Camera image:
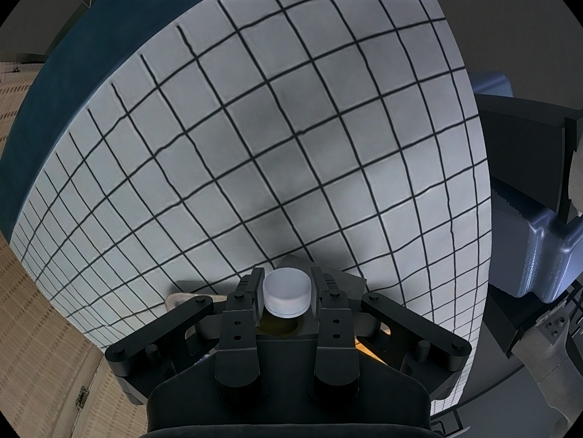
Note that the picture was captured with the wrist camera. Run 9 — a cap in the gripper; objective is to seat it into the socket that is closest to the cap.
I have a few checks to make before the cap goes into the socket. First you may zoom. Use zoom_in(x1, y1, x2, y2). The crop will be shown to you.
zoom_in(230, 250, 360, 380)
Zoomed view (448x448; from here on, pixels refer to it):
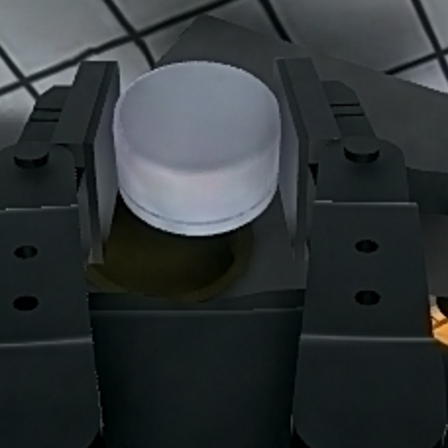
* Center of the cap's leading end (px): (197, 174)
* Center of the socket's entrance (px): (159, 230)
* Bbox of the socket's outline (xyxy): [77, 172, 240, 295]
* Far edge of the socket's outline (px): (167, 173)
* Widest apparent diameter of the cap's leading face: 160 px
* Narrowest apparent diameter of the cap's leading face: 115 px
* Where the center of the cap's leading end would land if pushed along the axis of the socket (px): (190, 226)
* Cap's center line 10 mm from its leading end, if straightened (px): (203, 137)
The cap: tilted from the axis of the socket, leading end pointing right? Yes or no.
Yes
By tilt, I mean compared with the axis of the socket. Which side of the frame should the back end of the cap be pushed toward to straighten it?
Right
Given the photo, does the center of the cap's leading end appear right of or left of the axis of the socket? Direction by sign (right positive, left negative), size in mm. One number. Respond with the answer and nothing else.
6.2
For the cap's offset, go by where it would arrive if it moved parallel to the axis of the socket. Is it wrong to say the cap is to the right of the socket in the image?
No
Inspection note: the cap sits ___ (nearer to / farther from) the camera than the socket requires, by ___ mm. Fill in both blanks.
Farther from, 2.1 mm
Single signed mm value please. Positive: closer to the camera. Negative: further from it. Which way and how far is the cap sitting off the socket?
-2.1
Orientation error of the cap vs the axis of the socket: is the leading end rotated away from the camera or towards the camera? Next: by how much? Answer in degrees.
0.9° away
